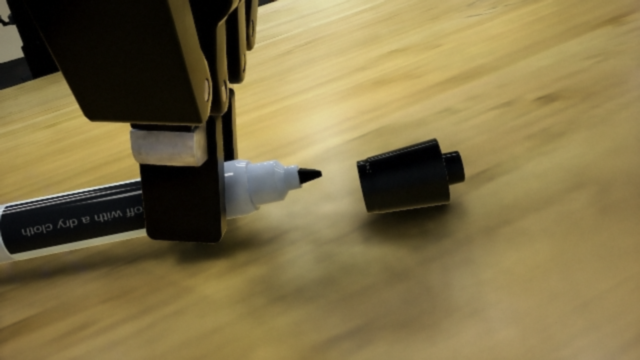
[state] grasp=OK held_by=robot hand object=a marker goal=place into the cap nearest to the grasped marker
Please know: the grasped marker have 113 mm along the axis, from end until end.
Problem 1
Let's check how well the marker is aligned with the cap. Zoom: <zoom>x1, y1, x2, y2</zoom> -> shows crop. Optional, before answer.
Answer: <zoom>220, 80, 390, 250</zoom>
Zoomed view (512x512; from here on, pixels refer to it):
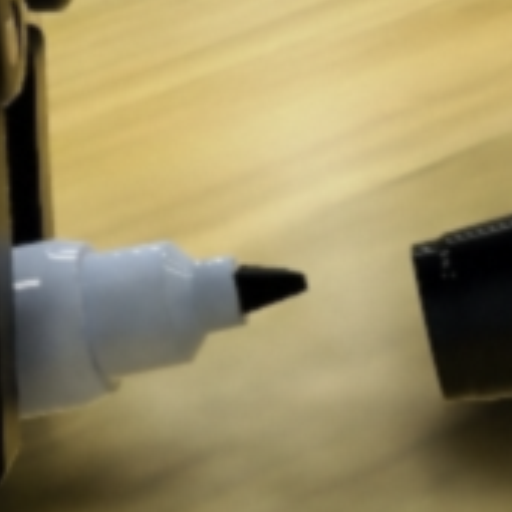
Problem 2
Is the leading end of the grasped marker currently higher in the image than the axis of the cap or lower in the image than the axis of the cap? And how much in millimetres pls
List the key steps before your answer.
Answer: Leading end at (308, 278), cap at (427, 324)
Gap along the axis ≈ 10.1 mm
Pushed straight in, it lands at (412, 256)
Its miss has a component of 69.9 px up in the image
Scale that way ≈ 10.69 px/mm
Offset = 69.9 / 10.69 = 6.5 mm
Final answer: higher, 6.5 mm
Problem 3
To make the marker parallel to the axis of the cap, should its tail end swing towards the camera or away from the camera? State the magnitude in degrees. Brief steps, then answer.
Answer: Leading end at (308, 278)
20 mm back along its center line: (106, 317)
If it were straight, that would be at (103, 323)
The difference has a component of 3.0 px away from the camera
At about 1.82 px/mm, that's 3.0 / 1.82 = 1.6 mm
Its tail end leans asin(1.6 / 20) = 5° that way, so its leading end points towards the camera
Final answer: towards, 5°
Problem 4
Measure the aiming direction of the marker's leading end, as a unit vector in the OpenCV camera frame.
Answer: [0.97, -0.19, -0.16]
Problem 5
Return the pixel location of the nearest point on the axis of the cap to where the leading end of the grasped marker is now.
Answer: (321, 347)
